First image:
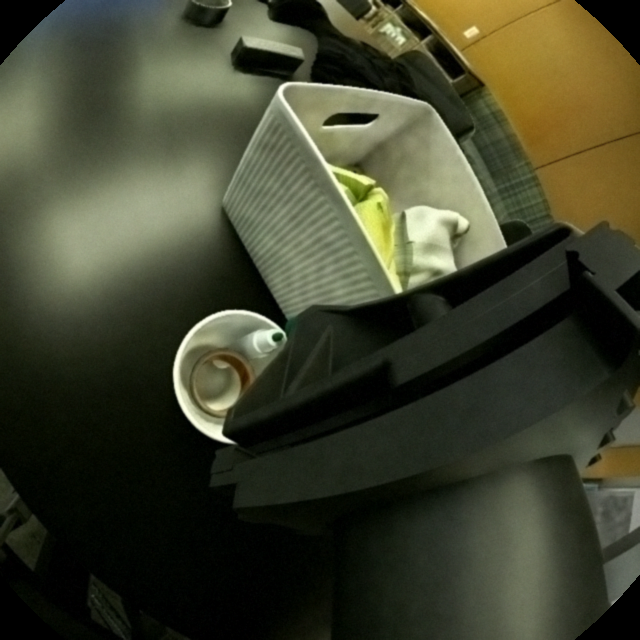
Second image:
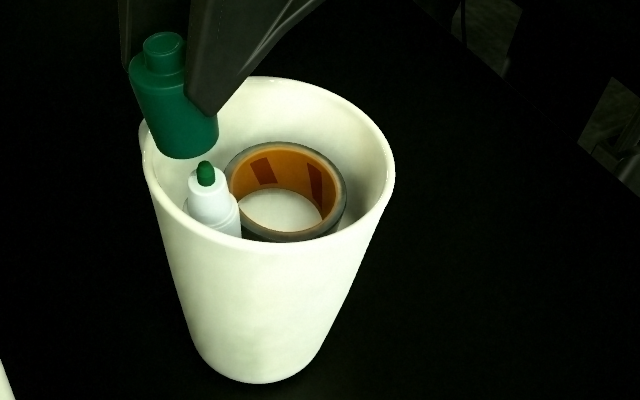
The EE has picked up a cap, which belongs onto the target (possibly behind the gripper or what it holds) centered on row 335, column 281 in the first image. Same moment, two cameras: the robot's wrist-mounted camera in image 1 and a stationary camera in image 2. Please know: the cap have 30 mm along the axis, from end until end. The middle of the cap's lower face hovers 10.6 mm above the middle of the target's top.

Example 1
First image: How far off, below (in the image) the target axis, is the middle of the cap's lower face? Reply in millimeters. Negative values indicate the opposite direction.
-0.3
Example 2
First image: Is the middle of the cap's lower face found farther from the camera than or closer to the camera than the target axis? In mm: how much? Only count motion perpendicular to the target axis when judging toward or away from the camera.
farther, 4.4 mm
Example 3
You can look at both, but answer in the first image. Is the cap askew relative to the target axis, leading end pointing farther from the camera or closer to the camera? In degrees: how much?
closer, 9°
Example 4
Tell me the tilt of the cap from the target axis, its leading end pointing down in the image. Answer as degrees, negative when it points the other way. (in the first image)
0
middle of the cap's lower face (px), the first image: (296,331)
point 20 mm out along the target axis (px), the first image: (298,331)
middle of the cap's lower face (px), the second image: (187,137)
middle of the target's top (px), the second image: (204,163)
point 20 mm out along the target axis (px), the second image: (203,108)
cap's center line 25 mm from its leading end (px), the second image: (167,61)
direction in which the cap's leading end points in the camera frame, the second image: [0.04, 0.64, 0.77]
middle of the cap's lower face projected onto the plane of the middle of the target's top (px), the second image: (189,165)
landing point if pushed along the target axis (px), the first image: (287,333)
